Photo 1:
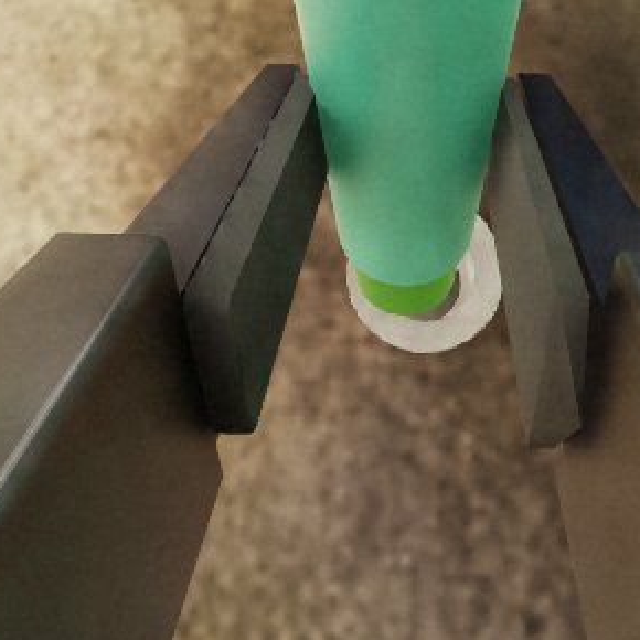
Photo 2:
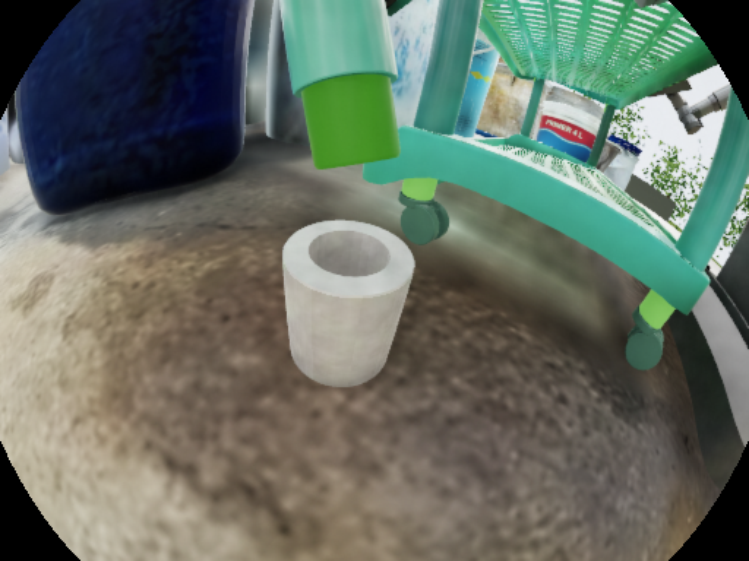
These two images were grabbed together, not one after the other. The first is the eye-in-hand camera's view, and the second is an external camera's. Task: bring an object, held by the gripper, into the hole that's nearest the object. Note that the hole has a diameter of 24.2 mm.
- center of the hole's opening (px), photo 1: (425, 271)
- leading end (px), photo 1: (405, 270)
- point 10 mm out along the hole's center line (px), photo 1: (427, 267)
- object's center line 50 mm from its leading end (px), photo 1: (407, 102)
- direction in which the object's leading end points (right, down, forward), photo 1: [-0.04, 0.52, 0.85]
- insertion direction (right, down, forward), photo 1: [-0.04, 0.20, 0.98]
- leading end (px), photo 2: (357, 161)
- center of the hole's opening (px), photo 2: (349, 250)
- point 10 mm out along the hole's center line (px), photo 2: (353, 220)
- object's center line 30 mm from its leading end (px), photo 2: (338, 40)
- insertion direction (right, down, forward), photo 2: [-0.15, 0.77, 0.62]
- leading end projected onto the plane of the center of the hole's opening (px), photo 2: (345, 261)
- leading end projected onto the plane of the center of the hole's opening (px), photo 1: (405, 281)

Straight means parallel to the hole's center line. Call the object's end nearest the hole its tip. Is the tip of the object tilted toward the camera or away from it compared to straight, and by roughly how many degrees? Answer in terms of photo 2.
Toward the camera, 12°

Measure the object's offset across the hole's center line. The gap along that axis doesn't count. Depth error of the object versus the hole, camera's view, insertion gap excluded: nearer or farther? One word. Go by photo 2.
nearer

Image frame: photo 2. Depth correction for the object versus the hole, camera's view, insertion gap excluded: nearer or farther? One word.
farther

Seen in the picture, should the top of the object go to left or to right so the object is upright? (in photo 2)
right

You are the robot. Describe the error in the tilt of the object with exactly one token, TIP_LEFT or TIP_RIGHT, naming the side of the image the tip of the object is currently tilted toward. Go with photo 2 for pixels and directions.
TIP_RIGHT

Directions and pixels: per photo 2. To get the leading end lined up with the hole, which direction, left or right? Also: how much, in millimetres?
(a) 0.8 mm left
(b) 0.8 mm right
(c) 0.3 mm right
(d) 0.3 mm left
b

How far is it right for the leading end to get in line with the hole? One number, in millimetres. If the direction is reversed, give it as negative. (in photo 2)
0.8
